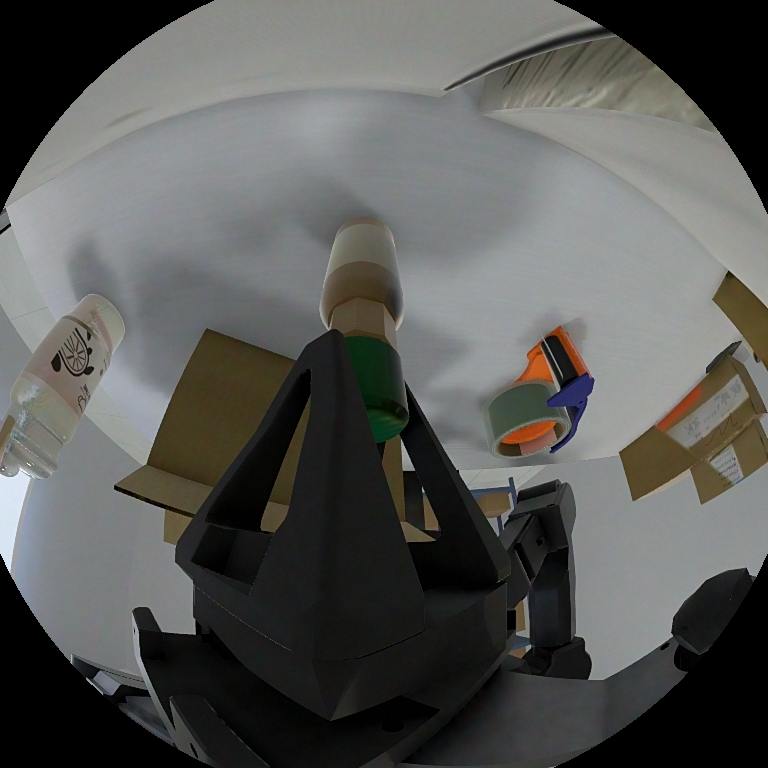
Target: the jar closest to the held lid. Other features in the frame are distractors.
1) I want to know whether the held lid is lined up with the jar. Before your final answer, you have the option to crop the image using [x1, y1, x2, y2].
[260, 290, 410, 440]
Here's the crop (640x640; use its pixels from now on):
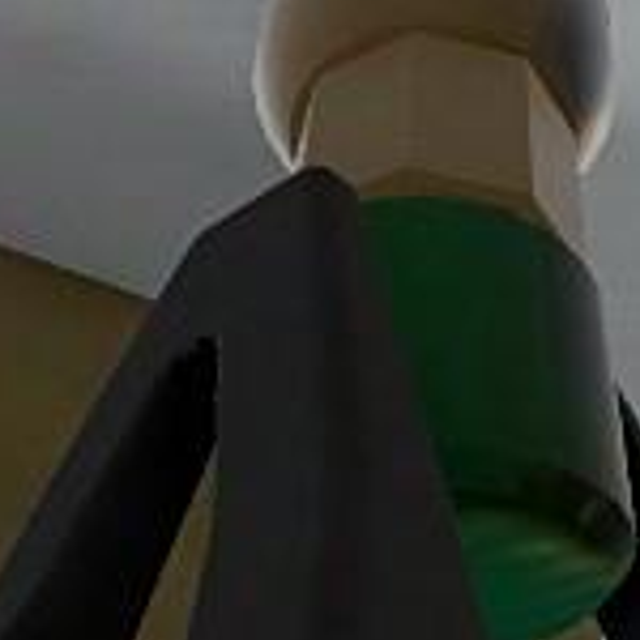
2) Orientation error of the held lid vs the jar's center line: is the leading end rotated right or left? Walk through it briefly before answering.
Leading end at (415, 331)
10 mm back along its center line: (417, 435)
If it were straight, that would be at (410, 429)
The difference has a component of 7.4 px right
At about 13.04 px/mm, that's 7.4 / 13.04 = 0.6 mm
Its back end leans asin(0.6 / 10) = 3° that way, so its leading end points left
So: Left
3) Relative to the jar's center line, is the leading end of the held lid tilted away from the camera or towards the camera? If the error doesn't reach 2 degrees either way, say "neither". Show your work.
Leading end at (415, 331)
10 mm back along its center line: (417, 435)
If it were straight, that would be at (410, 429)
The difference has a component of 5.8 px away from the camera
At about 7.9 px/mm, that's 5.8 / 7.9 = 0.7 mm
Its back end leans asin(0.7 / 10) = 4° that way, so its leading end points towards the camera
So: Towards
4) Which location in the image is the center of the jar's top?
(427, 290)
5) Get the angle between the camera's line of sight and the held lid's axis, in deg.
52 degrees
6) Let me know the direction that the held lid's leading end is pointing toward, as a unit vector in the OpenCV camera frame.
[-0.07, -0.82, 0.56]
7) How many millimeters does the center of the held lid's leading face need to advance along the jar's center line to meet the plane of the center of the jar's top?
5.1 mm
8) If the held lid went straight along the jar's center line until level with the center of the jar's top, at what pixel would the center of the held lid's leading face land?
(417, 287)
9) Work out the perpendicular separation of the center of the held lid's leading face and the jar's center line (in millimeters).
0.9 mm
